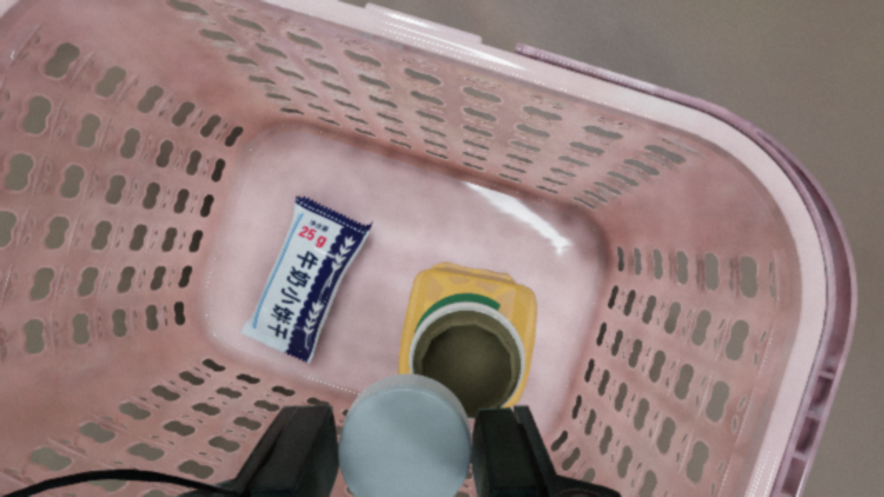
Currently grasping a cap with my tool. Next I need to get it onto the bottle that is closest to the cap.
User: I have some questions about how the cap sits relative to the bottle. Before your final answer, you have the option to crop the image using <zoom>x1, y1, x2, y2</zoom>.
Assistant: <zoom>220, 187, 530, 497</zoom>
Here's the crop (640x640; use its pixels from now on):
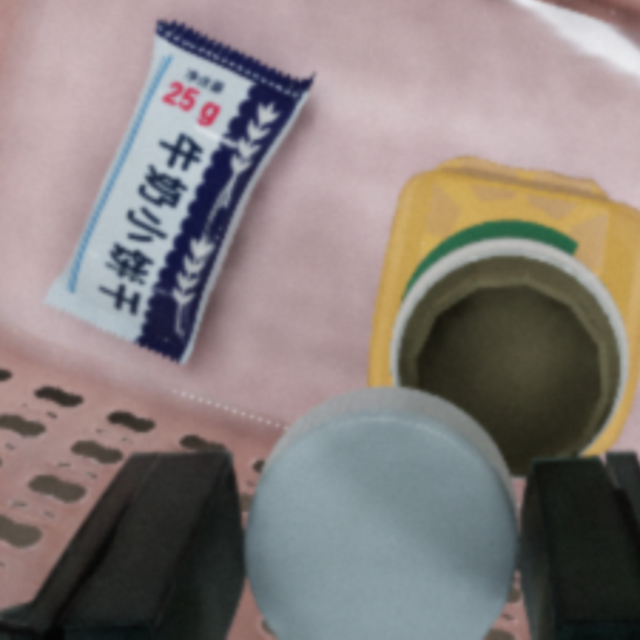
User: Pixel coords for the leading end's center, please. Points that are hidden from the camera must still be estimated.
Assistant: (385, 517)
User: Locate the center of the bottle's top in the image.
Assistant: (508, 377)
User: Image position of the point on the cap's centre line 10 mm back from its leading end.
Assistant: (382, 541)
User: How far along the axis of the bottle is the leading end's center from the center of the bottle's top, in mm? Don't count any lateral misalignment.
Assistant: Hard to tell when looking along the axis: about 13 to 33 mm. A side view would help.
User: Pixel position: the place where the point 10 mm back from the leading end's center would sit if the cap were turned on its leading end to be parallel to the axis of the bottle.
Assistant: (377, 542)
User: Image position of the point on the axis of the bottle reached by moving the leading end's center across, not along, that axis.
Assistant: (507, 405)
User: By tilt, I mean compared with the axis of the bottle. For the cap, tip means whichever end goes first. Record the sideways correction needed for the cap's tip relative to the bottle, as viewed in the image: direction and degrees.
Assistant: Right, 4°
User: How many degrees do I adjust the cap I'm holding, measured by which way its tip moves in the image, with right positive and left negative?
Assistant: 4°
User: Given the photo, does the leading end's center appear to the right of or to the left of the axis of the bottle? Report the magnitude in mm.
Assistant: left, 14 mm
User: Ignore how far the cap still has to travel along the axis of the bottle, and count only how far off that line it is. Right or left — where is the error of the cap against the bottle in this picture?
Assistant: Left
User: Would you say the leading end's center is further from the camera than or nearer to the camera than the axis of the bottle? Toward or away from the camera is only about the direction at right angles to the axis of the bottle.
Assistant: further
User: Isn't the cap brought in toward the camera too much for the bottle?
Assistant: No
